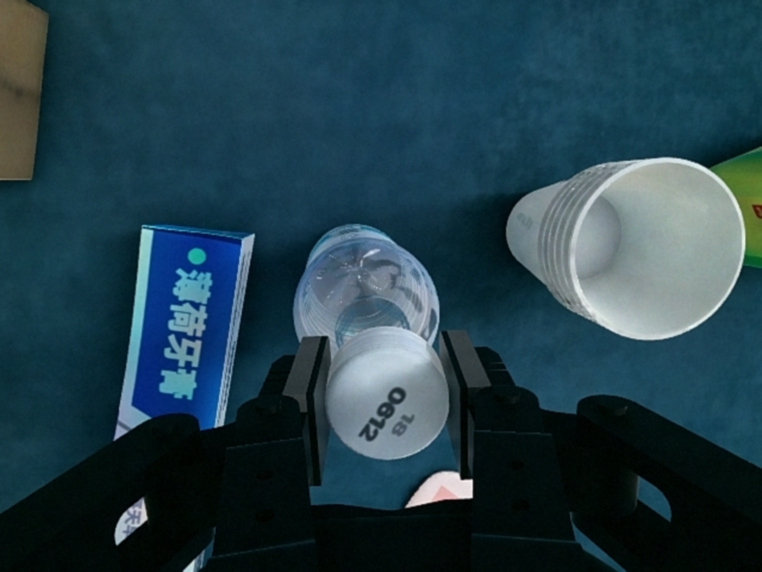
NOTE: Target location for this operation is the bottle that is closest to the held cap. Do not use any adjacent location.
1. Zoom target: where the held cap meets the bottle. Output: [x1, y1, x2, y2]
[310, 270, 500, 460]
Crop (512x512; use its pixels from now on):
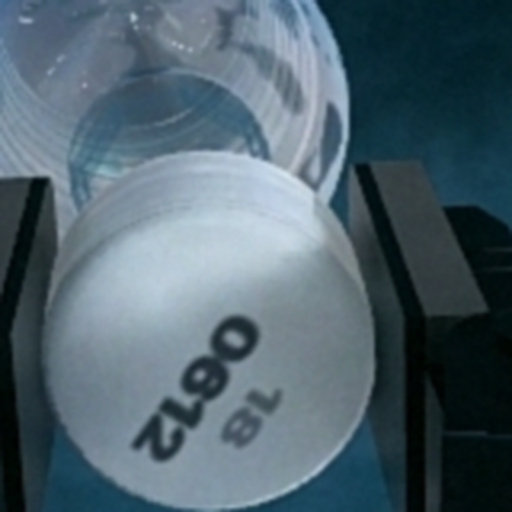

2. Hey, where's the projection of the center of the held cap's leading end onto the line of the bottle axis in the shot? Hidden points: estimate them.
(203, 288)

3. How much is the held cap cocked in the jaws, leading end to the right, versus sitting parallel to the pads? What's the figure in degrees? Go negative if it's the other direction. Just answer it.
0

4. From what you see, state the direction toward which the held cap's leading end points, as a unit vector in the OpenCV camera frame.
[-0.01, -0.28, 0.96]

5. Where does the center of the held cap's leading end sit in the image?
(205, 290)

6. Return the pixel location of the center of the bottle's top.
(178, 201)

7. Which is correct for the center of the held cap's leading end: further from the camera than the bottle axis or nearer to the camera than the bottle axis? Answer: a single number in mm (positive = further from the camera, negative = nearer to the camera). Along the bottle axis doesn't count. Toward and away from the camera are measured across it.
0.3

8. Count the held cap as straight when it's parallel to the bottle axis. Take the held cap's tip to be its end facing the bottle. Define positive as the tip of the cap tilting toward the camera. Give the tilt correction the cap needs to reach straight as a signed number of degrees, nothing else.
-4

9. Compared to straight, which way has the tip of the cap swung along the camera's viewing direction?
Toward the camera

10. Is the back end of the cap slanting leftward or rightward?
It slants leftward.

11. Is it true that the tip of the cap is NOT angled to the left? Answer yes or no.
yes

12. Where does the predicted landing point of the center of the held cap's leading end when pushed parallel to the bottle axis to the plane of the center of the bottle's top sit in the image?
(180, 203)

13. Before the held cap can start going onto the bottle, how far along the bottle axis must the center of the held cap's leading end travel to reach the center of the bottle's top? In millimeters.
30.8 mm

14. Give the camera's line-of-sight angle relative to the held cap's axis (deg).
25°
